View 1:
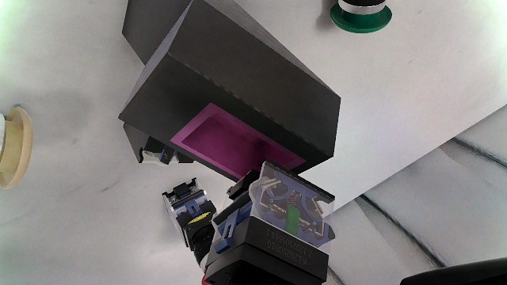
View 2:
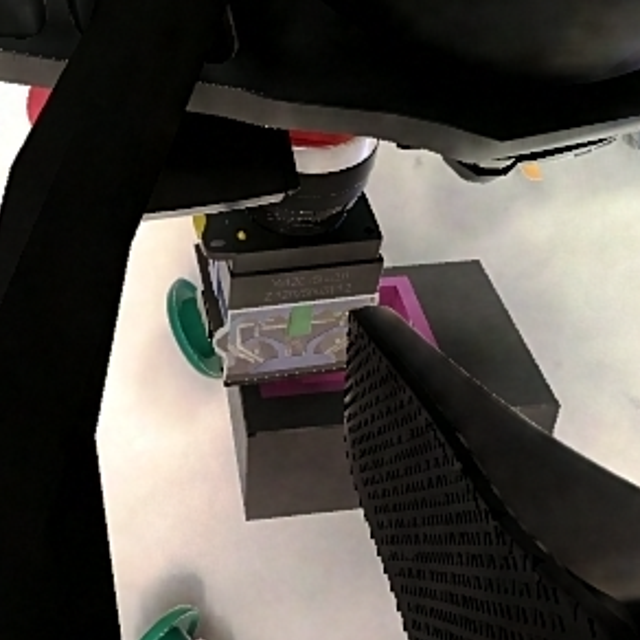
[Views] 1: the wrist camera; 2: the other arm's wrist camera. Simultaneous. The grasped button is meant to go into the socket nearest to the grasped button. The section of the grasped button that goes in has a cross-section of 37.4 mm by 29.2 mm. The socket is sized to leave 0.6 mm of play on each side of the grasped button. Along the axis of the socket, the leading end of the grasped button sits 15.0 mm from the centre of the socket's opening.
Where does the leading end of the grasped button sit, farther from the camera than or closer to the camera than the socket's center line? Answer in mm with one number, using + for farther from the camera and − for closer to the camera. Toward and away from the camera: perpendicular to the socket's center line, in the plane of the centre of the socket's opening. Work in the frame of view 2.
-14.9
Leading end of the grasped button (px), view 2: [278, 326]
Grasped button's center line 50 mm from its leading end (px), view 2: [300, 162]
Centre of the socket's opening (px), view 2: [340, 331]
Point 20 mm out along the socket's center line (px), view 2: [345, 273]
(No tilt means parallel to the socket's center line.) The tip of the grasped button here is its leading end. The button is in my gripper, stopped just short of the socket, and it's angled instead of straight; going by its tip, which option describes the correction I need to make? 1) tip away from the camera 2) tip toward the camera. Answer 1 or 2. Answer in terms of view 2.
2
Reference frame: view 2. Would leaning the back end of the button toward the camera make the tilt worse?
Yes
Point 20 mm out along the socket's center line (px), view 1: [224, 191]
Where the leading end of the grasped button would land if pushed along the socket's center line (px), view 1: [285, 161]
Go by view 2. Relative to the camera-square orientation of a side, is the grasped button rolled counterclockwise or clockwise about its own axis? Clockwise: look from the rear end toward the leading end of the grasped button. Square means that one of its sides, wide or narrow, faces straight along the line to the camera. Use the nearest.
Counterclockwise
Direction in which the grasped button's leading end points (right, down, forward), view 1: [0.20, -0.73, 0.65]
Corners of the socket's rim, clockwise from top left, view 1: [180, 142], [215, 111], [294, 159], [253, 182]
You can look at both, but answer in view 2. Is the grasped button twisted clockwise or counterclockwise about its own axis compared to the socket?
Counterclockwise
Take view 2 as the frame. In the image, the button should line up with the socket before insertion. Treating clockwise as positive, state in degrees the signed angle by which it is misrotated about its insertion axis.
-4.3°
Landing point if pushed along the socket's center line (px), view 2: [277, 371]
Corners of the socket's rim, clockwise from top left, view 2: [257, 296], [396, 284], [432, 371], [275, 385]
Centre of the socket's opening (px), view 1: [236, 150]
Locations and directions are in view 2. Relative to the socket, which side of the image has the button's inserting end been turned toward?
Left
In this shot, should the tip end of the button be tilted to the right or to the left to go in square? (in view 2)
It should be tilted to the right.
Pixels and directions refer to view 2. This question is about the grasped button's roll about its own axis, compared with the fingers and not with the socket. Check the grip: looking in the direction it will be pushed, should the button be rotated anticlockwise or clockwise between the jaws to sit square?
It should be rotated anticlockwise between the jaws.
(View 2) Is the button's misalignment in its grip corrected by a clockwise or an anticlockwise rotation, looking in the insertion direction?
Anticlockwise
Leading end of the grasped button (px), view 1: [279, 192]
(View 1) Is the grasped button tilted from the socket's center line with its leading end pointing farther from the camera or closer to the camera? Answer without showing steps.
Farther
